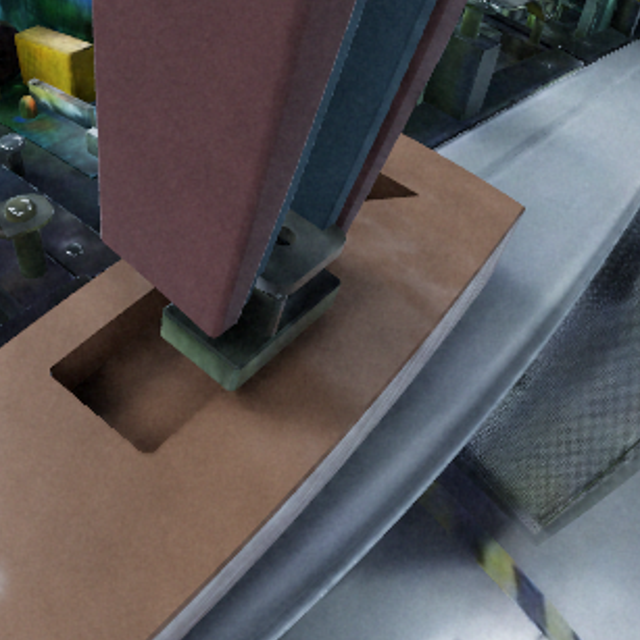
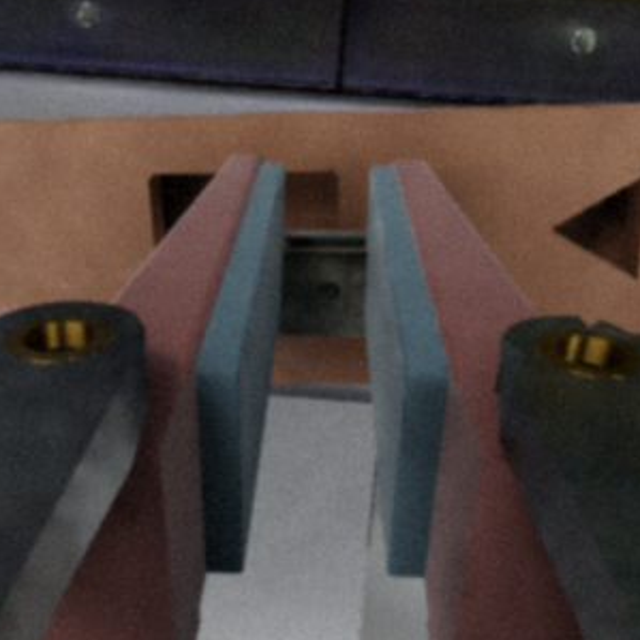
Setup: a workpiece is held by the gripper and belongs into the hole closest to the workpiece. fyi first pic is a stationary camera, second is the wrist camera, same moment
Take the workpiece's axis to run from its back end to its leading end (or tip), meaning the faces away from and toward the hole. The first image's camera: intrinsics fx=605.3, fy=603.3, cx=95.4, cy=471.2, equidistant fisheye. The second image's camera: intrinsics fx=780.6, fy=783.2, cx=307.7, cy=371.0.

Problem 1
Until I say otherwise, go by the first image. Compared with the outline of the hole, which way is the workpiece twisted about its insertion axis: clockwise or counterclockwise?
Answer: It's twisted clockwise.
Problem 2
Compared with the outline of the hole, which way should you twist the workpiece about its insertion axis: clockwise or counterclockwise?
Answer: Twist it counterclockwise.
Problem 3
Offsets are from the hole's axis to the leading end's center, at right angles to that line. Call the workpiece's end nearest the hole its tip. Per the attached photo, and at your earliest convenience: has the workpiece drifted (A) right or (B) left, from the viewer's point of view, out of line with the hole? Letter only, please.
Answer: A
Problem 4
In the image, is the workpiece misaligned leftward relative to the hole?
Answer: No
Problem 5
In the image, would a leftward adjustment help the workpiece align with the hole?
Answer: Yes
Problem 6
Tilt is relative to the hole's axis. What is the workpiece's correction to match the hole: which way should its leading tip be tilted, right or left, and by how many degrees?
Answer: Right, 3 degrees
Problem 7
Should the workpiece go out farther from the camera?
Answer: No
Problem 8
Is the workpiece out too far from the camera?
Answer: Yes
